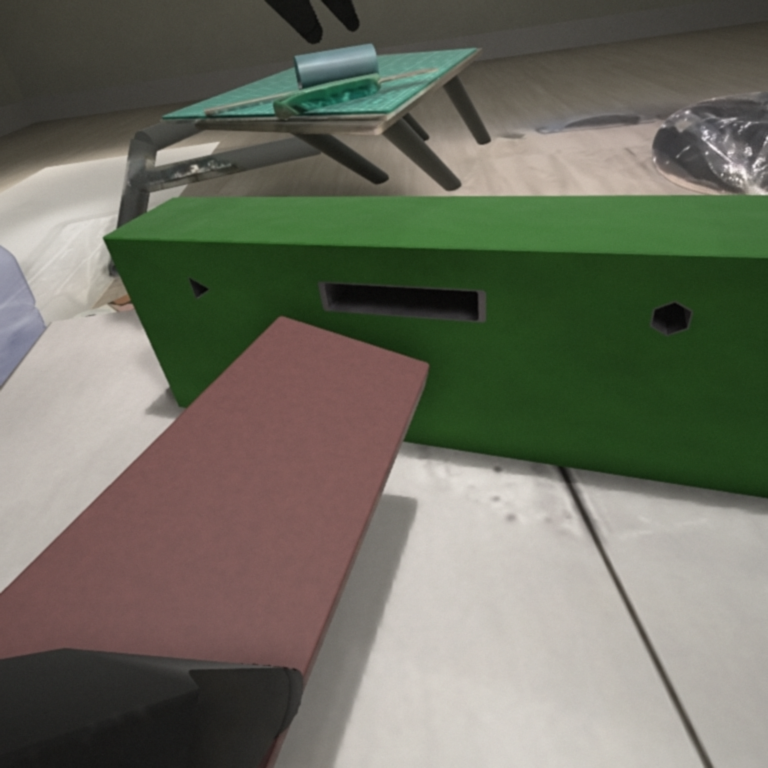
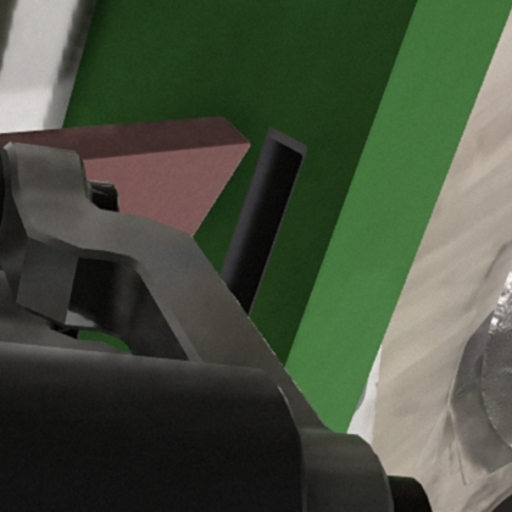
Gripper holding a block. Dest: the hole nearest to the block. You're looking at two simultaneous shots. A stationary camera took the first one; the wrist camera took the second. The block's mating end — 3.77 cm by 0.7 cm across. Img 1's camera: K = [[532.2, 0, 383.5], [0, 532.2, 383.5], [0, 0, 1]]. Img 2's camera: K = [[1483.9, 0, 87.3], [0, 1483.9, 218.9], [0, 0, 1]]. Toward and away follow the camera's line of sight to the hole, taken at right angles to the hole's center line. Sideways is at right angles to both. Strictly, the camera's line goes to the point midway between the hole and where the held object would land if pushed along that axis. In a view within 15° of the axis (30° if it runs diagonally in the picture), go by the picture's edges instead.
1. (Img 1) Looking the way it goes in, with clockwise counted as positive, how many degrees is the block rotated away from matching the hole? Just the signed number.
+15

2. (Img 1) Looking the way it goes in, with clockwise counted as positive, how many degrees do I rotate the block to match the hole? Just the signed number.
-15

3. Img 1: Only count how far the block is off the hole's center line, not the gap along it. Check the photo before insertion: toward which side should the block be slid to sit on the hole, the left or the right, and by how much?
The right, 3 mm

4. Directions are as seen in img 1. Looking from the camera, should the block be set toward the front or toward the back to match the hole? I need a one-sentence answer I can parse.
It should be set toward the front.
